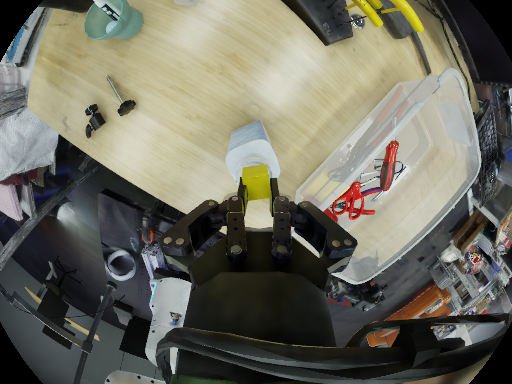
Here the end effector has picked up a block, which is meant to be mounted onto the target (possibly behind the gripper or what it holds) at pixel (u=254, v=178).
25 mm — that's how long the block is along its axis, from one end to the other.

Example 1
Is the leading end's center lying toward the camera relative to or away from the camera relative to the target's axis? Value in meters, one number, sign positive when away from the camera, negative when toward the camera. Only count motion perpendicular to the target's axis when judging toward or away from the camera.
-0.004

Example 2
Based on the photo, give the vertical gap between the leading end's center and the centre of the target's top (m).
0.003 m

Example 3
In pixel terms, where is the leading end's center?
(256, 176)

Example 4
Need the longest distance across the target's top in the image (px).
36 px

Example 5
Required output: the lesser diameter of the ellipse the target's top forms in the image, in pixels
32 px

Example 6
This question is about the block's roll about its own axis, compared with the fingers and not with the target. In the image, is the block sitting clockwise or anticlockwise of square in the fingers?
anticlockwise

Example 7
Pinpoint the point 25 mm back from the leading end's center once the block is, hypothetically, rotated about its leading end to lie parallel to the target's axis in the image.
(257, 188)

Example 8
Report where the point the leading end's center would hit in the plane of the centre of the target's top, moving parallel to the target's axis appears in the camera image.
(256, 175)

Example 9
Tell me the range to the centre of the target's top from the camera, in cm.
21.2 cm

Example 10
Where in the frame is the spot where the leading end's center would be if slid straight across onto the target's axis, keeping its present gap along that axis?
(254, 179)

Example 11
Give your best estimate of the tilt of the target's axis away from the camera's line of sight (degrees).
28°

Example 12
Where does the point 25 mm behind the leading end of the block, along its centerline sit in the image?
(257, 188)

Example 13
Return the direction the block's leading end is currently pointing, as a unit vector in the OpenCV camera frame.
[-0.03, -0.52, 0.85]

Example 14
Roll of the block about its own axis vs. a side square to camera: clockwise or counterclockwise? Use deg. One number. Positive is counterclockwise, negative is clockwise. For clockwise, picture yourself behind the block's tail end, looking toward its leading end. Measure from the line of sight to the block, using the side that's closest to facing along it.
4
